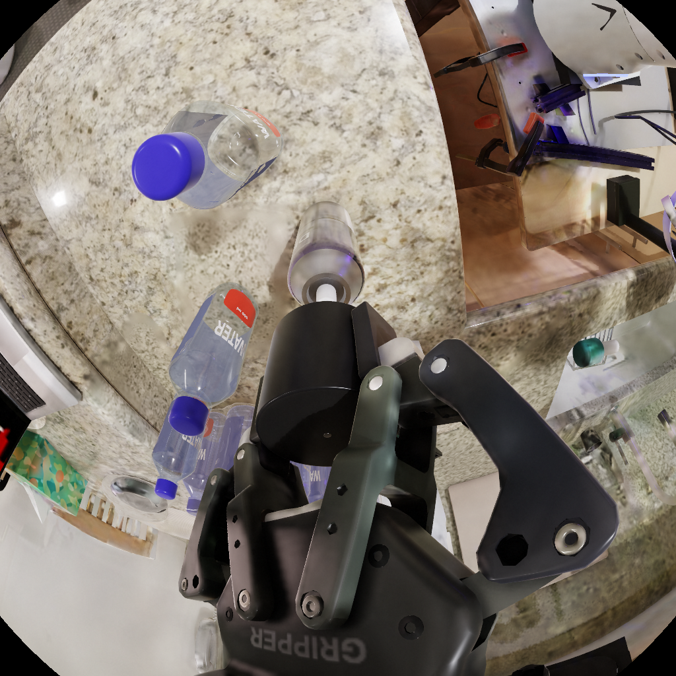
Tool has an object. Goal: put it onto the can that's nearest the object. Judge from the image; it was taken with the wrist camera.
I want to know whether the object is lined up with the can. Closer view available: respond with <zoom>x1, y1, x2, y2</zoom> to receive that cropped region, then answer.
<zoom>250, 250, 420, 420</zoom>
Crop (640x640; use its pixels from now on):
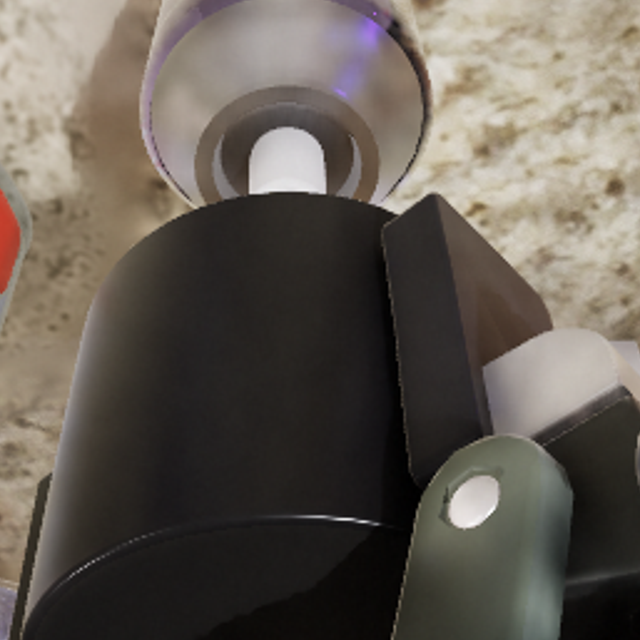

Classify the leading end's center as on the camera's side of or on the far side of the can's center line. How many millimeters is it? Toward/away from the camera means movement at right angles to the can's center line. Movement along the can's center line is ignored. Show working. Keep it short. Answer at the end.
Leading end at (290, 369), can at (287, 216)
Gap along the axis ≈ 38.2 mm
Pushed straight on, it lands at (288, 201)
Its miss has a component of 14.3 px towards the camera
Scale that way ≈ 5.59 px/mm
Offset = 14.3 / 5.59 = 2.6 mm
Answer: camera's side, 2.6 mm

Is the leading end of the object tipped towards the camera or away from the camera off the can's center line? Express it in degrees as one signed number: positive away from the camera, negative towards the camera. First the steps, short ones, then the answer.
If it were straight, the object would be seen about 41° from end-on
It's seen about 41° from end-on
Its back end leans 41 - 41 = 0°
Answer: 0

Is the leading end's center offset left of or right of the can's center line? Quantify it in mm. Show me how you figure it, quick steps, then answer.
Leading end at (290, 369), can at (287, 216)
Gap along the axis ≈ 38.2 mm
Pushed straight on, it lands at (288, 201)
Its miss has a component of 1.5 px right
Scale that way ≈ 6.66 px/mm
Offset = 1.5 / 6.66 = 0.2 mm
Answer: right, 0.2 mm
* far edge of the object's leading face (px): (292, 510)
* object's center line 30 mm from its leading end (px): (291, 557)
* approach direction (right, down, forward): [-0.04, -0.63, 0.78]
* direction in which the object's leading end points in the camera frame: [-0.03, -0.63, 0.78]
